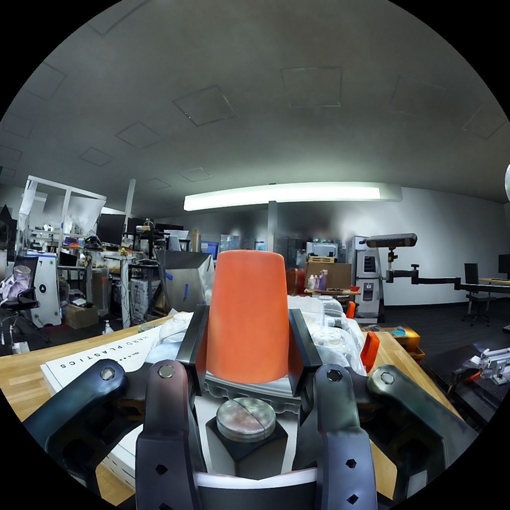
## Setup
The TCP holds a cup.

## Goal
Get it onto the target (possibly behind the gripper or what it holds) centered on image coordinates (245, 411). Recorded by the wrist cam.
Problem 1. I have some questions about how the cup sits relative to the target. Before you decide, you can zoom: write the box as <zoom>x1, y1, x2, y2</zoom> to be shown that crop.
<zoom>120, 210, 390, 480</zoom>
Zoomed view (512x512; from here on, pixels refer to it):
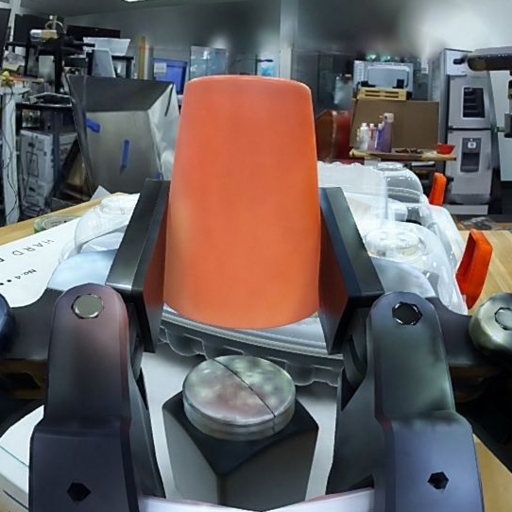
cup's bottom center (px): (241, 293)
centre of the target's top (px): (238, 381)
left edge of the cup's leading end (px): (159, 288)
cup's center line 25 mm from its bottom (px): (243, 198)
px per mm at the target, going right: 3.7
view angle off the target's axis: 47 degrees
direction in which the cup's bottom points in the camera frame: [-0.03, 0.99, -0.14]
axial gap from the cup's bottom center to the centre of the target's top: 27.6 mm
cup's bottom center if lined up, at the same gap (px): (240, 301)
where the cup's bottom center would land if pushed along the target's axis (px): (239, 372)
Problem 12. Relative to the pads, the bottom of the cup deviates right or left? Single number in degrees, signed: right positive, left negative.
1
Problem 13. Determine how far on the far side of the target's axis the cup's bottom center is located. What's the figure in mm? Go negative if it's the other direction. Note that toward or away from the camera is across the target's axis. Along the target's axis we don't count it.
3.9
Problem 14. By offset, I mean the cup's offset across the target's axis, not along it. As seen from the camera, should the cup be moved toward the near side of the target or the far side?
near
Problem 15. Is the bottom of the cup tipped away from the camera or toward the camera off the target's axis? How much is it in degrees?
6 degrees toward
